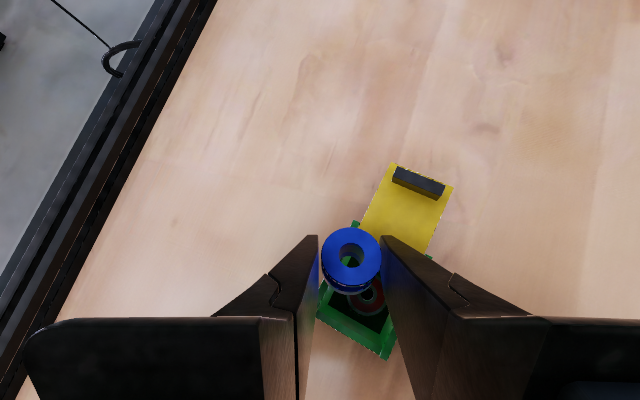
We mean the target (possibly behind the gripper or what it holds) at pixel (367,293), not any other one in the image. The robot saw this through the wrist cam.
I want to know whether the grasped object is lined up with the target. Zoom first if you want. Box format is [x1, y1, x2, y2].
[270, 200, 410, 340]
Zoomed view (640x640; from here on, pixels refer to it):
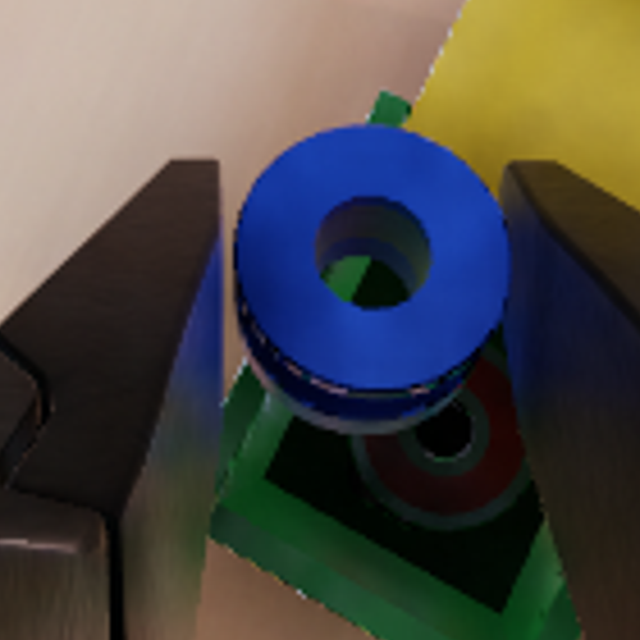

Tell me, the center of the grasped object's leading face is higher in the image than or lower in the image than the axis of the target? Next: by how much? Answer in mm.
10.2 mm higher

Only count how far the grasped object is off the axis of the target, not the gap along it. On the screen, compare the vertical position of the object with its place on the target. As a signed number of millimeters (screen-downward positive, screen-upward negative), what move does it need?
+10.2 mm

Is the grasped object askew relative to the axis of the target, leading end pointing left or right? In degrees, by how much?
8 degrees left

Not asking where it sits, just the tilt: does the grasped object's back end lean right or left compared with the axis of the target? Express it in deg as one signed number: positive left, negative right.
-8

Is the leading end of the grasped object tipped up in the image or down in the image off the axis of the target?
Down

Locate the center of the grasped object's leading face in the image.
(359, 307)

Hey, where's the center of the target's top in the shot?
(443, 428)

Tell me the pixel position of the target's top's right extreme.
(542, 429)

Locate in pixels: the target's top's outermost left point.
(346, 428)

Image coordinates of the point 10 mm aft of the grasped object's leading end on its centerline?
(368, 268)

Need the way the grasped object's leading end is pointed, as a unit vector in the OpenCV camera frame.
[0.02, 0.49, 0.87]

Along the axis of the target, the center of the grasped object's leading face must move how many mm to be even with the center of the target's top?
Unclear when looking along the axis: roughly 23 to 39 mm. A side view would settle it.

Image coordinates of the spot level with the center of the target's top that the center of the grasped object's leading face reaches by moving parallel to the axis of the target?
(378, 322)
